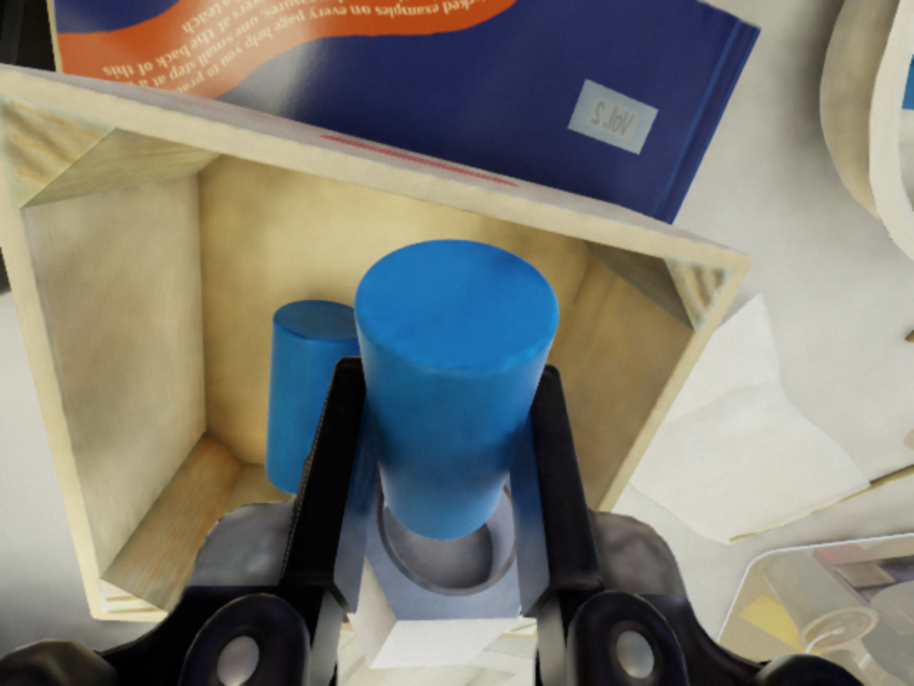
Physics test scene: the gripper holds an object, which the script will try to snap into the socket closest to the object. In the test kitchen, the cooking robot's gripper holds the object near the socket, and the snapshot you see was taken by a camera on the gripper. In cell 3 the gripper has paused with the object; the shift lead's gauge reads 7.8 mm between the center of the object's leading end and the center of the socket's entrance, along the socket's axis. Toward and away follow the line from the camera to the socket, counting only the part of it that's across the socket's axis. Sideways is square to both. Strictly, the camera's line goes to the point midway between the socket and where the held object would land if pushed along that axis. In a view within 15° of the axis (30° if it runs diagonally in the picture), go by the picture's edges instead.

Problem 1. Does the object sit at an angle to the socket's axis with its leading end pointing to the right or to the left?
Right

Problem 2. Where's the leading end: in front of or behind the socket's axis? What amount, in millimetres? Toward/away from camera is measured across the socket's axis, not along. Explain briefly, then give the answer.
Leading end at (442, 479), socket at (451, 513)
Gap along the axis ≈ 7.8 mm
Pushed straight in, it lands at (435, 494)
Its miss has a component of 9.2 px away from the viewer
Scale that way ≈ 3.57 px/mm
Offset = 9.2 / 3.57 = 2.6 mm
=> 2.6 mm behind

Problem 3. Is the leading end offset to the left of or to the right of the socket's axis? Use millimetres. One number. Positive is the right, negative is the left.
-5.8

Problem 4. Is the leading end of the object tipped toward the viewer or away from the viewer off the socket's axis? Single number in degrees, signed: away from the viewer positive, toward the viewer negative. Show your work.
Leading end at (442, 479)
50 mm back along its center line: (453, 340)
If it were straight, that would be at (512, 330)
The difference has a component of 29.8 px toward the viewer
At about 3.7 px/mm, that's 29.8 / 3.7 = 8.1 mm
Its tail end leans asin(8.1 / 50) = 9° that way, so its leading end points away from the viewer
=> 9

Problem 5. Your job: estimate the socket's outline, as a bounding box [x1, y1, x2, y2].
[383, 454, 514, 589]

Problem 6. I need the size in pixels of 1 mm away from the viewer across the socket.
3.7

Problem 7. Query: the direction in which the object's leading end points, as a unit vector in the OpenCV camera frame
[-0.06, 0.69, 0.72]

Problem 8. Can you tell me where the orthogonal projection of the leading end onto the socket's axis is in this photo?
(459, 499)

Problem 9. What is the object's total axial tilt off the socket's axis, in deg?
13
